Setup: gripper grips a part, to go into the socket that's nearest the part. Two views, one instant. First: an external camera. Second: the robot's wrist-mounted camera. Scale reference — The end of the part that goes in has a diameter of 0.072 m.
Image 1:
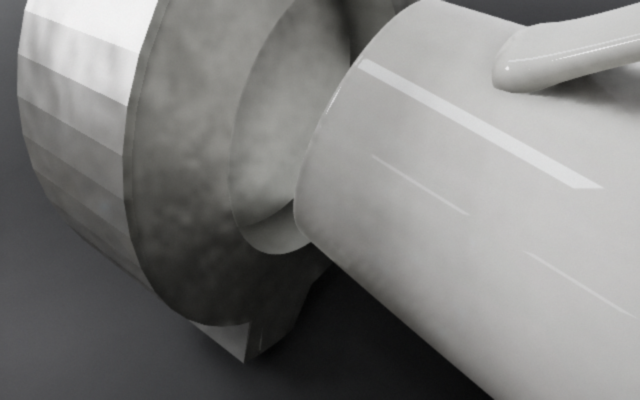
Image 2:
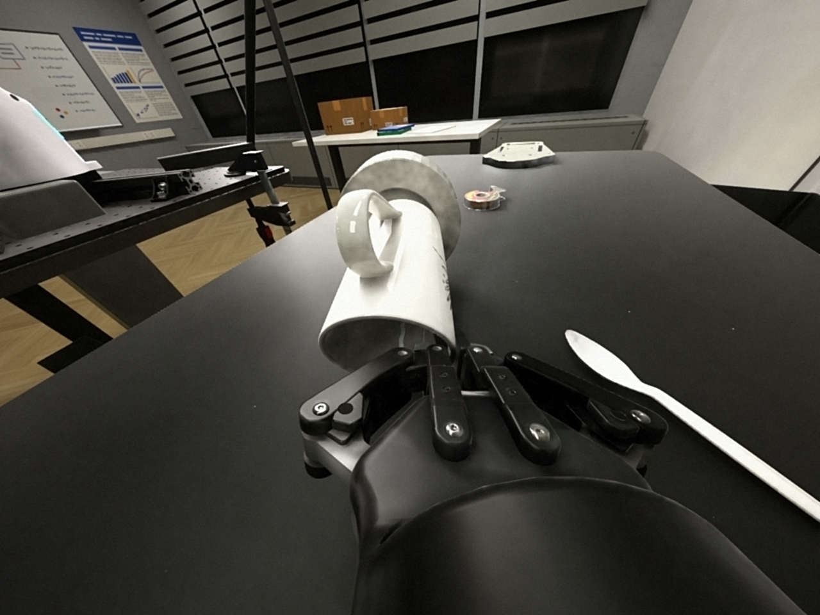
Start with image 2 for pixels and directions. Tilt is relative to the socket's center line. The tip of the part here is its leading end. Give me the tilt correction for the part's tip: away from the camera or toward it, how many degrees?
Away from the camera, 10°
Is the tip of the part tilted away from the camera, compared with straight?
No
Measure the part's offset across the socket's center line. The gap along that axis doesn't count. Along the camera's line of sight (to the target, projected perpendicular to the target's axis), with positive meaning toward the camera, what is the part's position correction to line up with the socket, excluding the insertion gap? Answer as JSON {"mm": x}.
{"mm": -1.6}
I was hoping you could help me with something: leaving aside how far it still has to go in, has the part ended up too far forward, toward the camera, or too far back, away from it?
forward
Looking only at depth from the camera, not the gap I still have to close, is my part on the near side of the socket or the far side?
It's on the near side.
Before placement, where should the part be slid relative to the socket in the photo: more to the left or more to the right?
It should be slid more to the left.
